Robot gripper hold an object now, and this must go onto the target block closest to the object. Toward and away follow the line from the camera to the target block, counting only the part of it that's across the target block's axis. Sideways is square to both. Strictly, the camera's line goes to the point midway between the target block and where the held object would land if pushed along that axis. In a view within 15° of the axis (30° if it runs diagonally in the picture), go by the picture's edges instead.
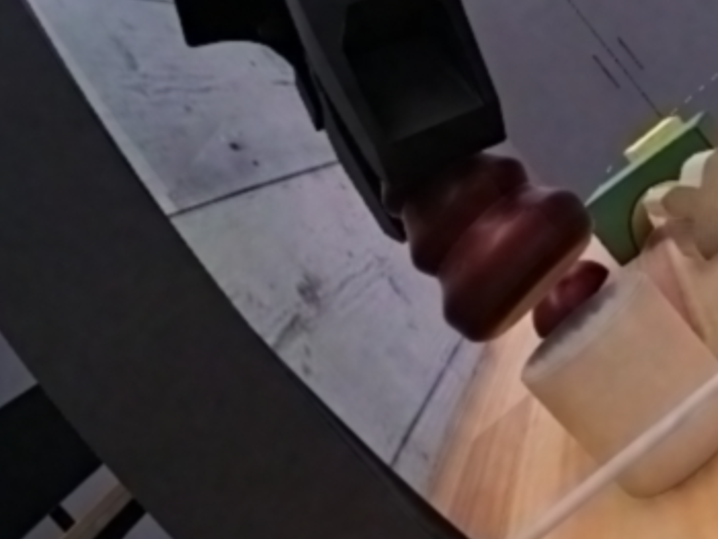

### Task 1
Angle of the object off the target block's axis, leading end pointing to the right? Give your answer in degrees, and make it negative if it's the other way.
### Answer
4
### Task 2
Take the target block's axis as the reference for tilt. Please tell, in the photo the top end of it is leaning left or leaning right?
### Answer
left
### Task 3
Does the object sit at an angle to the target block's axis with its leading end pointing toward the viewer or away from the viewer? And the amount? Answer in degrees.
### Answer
13° toward
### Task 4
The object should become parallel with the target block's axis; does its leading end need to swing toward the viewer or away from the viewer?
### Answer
Away
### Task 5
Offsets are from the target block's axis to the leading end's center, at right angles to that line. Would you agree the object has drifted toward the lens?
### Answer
No
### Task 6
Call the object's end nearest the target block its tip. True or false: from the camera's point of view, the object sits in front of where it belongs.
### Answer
False
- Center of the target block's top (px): [579, 322]
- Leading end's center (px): [542, 289]
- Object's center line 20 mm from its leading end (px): [467, 214]
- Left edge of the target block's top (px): [517, 377]
